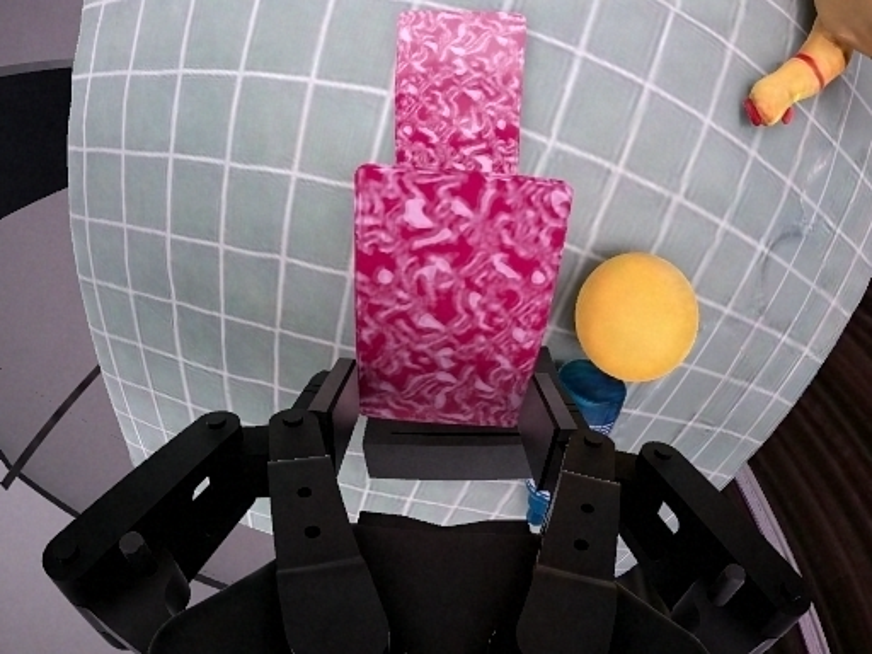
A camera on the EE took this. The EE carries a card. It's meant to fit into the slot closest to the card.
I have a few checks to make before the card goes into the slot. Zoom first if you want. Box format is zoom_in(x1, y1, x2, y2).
zoom_in(260, 70, 740, 550)
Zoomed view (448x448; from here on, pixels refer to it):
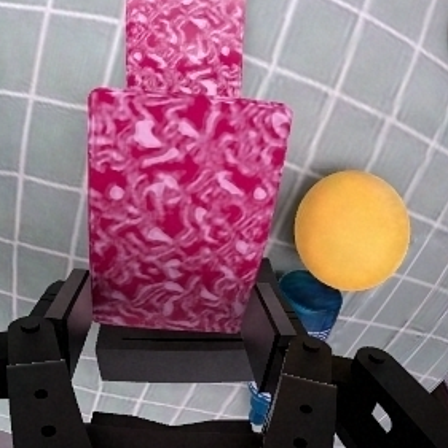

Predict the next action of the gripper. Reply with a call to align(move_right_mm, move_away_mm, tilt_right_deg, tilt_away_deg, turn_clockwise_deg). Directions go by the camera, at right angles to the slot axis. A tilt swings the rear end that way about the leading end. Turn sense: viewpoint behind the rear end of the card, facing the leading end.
align(7.7, 18.3, -5, 0, 0)

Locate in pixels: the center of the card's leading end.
(166, 329)

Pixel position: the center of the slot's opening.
(184, 339)

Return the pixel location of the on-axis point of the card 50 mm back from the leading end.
(180, 214)

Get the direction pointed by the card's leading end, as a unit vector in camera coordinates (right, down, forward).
[-0.08, 0.85, 0.53]

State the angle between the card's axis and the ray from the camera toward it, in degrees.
44 deg

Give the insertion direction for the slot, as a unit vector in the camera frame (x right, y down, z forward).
[0.00, 0.85, 0.53]

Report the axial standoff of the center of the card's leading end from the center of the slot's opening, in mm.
25 mm

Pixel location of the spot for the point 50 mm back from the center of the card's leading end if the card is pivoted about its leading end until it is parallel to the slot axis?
(166, 213)
